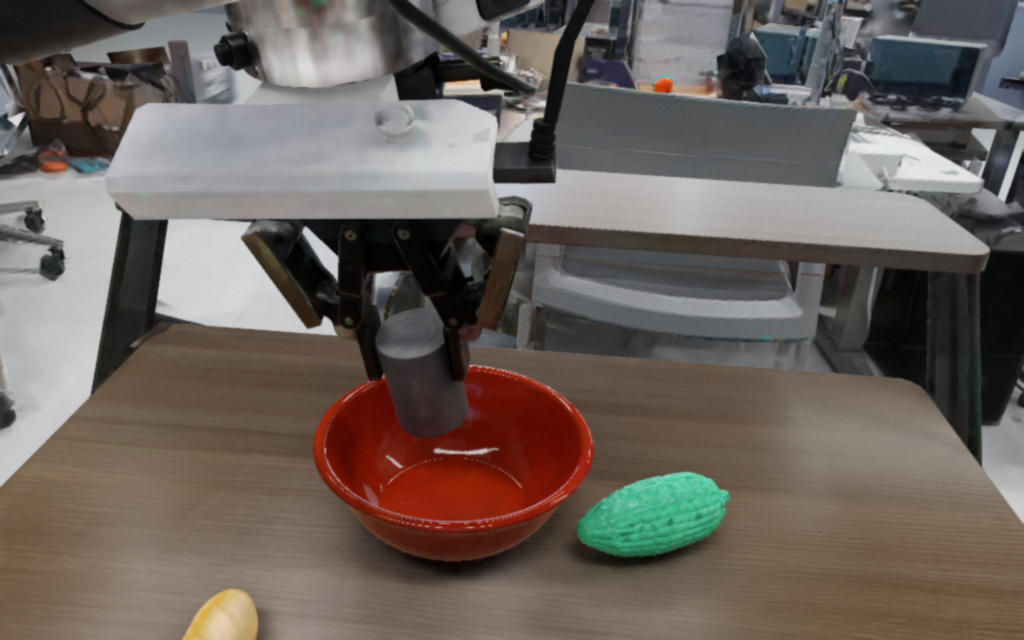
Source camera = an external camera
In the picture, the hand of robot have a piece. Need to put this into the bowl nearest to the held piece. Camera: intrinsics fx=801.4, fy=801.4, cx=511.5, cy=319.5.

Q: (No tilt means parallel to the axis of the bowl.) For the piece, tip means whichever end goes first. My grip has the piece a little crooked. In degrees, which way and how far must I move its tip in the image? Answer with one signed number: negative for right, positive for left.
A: 10°
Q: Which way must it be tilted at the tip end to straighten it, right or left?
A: left
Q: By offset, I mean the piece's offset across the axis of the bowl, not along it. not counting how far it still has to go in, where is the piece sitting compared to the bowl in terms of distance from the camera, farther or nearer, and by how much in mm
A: farther, 10.5 mm
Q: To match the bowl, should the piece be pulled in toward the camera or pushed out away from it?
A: Pulled in
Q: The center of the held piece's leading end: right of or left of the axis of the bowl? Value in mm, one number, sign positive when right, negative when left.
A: -13.1
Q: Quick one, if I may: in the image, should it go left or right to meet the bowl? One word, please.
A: right
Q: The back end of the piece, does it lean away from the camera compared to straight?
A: No
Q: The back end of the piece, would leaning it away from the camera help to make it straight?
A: Yes
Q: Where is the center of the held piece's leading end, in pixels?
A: (433, 412)
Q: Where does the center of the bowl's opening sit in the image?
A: (455, 432)
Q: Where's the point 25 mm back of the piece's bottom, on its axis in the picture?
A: (425, 380)
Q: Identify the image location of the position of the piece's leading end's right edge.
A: (469, 407)
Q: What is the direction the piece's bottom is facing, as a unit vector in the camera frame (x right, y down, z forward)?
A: [0.12, 0.78, 0.61]
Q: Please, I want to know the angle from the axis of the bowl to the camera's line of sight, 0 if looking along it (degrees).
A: 55
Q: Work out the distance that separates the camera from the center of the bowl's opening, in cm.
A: 47.0 cm
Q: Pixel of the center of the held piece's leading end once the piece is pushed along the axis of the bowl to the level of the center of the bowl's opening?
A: (433, 422)
